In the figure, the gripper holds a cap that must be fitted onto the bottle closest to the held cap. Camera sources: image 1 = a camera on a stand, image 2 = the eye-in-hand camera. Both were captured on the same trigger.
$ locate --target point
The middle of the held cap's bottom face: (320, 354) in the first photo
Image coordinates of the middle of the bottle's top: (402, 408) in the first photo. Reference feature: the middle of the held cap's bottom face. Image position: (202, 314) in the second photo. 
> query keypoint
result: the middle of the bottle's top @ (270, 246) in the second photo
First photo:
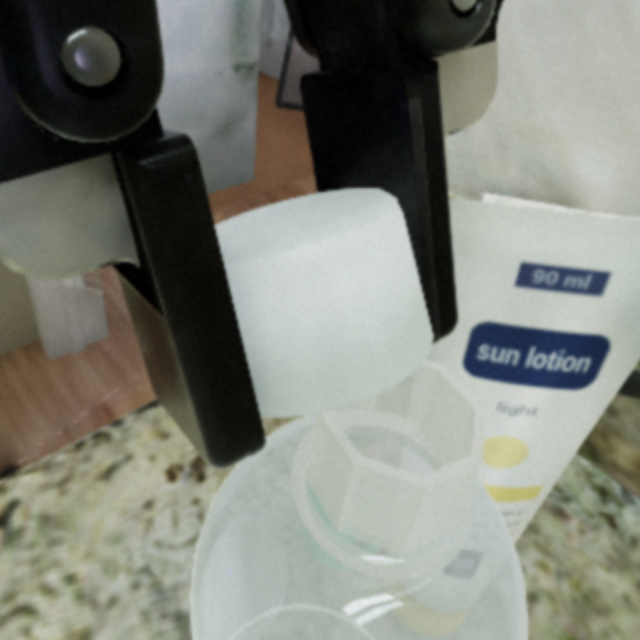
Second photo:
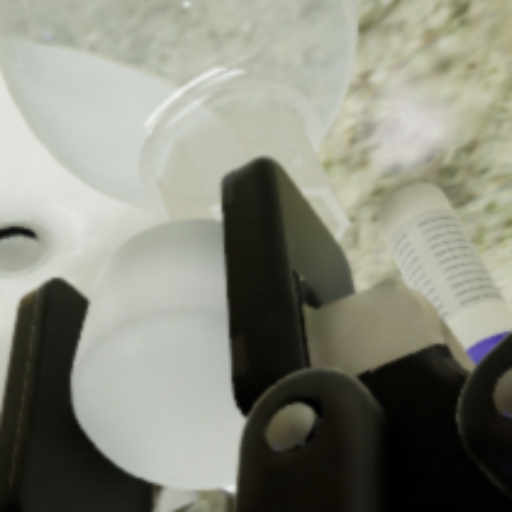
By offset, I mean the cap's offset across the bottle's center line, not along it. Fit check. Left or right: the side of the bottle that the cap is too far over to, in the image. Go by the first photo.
Left
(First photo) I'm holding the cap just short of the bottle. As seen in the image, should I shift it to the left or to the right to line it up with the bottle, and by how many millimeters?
To the right, 12 mm
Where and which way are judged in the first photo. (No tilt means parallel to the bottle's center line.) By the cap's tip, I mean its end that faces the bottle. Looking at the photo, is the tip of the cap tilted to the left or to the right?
To the right.
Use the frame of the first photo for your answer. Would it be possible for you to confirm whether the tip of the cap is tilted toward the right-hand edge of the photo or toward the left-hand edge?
It is tilted toward the right-hand edge.
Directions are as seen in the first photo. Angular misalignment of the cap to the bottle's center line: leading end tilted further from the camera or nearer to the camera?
Nearer
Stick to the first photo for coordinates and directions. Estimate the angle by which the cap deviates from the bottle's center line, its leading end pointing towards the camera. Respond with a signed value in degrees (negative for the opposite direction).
16
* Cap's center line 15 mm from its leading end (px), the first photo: (291, 247)
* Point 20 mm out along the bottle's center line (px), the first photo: (432, 297)
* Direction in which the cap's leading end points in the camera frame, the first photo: [0.26, 0.94, 0.20]
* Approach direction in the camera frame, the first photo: [-0.05, 0.83, 0.55]
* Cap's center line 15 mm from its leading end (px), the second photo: (193, 388)
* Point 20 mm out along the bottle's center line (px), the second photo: (318, 364)
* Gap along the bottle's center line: 9 mm
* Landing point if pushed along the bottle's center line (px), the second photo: (184, 262)
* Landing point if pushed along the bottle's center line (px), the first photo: (314, 400)
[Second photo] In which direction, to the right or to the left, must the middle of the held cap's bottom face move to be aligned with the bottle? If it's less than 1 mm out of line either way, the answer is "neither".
Right
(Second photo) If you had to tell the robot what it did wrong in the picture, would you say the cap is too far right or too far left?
I'd say it's too far left.
